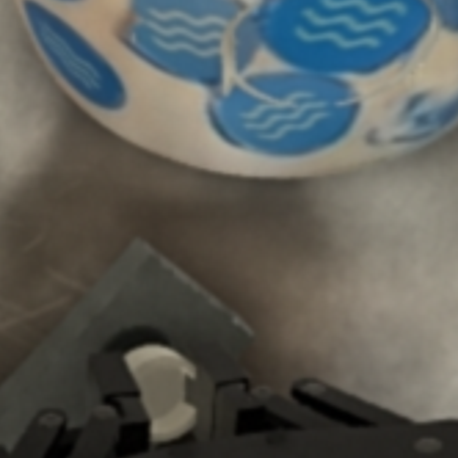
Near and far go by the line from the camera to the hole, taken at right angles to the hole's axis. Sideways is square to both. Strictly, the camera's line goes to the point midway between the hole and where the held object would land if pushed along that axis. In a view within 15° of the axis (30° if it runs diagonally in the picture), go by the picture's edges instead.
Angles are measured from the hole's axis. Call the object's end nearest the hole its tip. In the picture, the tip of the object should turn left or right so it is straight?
right
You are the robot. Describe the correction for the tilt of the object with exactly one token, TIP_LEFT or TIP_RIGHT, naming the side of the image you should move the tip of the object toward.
TIP_RIGHT
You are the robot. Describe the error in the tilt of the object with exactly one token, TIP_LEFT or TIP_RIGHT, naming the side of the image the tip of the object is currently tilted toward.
TIP_LEFT
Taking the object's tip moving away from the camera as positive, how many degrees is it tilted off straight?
9°
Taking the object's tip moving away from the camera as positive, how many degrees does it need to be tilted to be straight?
-9°
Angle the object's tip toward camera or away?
toward
